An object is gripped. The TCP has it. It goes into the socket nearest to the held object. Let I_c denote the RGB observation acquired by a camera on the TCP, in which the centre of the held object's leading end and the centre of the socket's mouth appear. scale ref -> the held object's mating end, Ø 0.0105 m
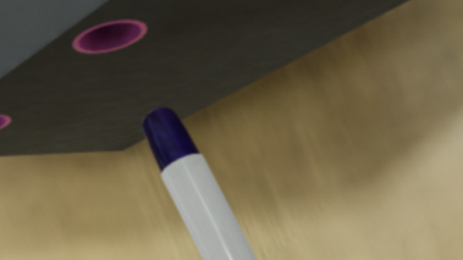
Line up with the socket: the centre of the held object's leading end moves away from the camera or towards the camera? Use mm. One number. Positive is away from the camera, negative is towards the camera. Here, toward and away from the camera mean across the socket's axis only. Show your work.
Leading end at (154, 112), socket at (110, 37)
Gap along the axis ≈ 18.6 mm
Pushed straight in, it lands at (131, 35)
Its miss has a component of 3.4 px away from the camera
Scale that way ≈ 1.65 px/mm
Offset = 3.4 / 1.65 = 2.1 mm
Answer: -2.1
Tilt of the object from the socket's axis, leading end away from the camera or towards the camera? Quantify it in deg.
Away, 10°
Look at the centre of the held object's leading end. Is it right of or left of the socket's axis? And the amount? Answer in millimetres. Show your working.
Leading end at (154, 112), socket at (110, 37)
Gap along the axis ≈ 18.6 mm
Pushed straight in, it lands at (131, 35)
Its miss has a component of 20.8 px right
Scale that way ≈ 4.46 px/mm
Offset = 20.8 / 4.46 = 4.7 mm
Answer: Right, 4.7 mm
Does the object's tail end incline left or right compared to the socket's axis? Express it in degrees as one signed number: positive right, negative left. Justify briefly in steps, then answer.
Leading end at (154, 112)
30 mm back along its center line: (212, 226)
If it were straight, that would be at (192, 238)
The difference has a component of 22.0 px right
At about 4.53 px/mm, that's 22.0 / 4.53 = 4.9 mm
Its tail end leans asin(4.9 / 30) = 9° that way, so its leading end points left
Answer: +9
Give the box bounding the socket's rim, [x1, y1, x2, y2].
[78, 22, 141, 50]
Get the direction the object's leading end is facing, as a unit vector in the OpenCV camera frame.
[-0.45, -0.87, 0.19]
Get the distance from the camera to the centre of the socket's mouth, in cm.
17.7 cm
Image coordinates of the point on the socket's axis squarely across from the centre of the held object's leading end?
(133, 115)
